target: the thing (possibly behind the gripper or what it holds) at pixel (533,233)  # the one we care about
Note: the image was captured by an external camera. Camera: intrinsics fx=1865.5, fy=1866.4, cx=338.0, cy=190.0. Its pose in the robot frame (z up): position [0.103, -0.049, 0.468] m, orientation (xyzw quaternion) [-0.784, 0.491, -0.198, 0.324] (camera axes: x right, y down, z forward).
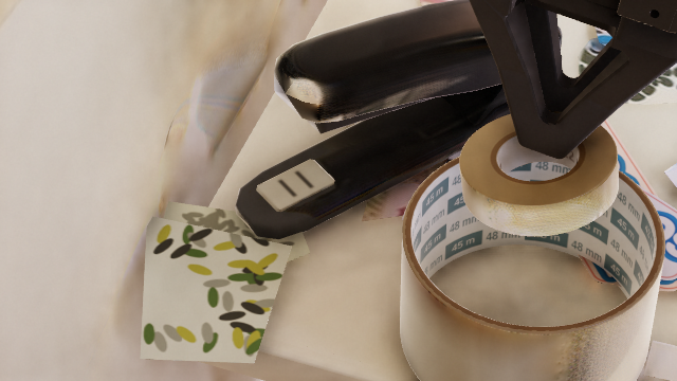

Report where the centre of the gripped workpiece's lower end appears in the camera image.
(540, 187)
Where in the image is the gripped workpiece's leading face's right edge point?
(618, 186)
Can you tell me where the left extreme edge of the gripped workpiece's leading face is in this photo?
(463, 188)
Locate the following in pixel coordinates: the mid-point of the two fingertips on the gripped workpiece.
(548, 135)
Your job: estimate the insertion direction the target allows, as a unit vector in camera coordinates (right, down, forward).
[0.01, 0.70, 0.71]
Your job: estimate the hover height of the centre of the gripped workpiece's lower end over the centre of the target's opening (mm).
19 mm
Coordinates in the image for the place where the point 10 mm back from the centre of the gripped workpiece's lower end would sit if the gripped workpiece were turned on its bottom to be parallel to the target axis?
(542, 163)
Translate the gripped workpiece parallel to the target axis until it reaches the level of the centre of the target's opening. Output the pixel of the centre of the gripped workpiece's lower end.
(536, 229)
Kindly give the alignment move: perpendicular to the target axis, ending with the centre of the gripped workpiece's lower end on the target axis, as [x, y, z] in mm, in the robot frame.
[-1.8, 0.2, 0.0]
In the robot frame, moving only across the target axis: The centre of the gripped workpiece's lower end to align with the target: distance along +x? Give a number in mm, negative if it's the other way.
-2
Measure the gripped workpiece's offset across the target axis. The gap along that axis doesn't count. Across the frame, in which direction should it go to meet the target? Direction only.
left
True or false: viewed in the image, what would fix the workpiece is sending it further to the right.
False
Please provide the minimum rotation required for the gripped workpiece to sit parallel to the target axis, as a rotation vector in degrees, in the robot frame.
[9, -3, 0]
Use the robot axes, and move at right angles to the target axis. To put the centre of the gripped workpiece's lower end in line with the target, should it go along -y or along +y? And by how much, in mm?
0 mm
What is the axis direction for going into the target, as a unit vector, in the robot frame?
[0.00, 0.00, -1.00]
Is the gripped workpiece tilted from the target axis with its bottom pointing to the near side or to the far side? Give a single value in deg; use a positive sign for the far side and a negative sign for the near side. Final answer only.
-6
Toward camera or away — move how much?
2 mm toward the camera.
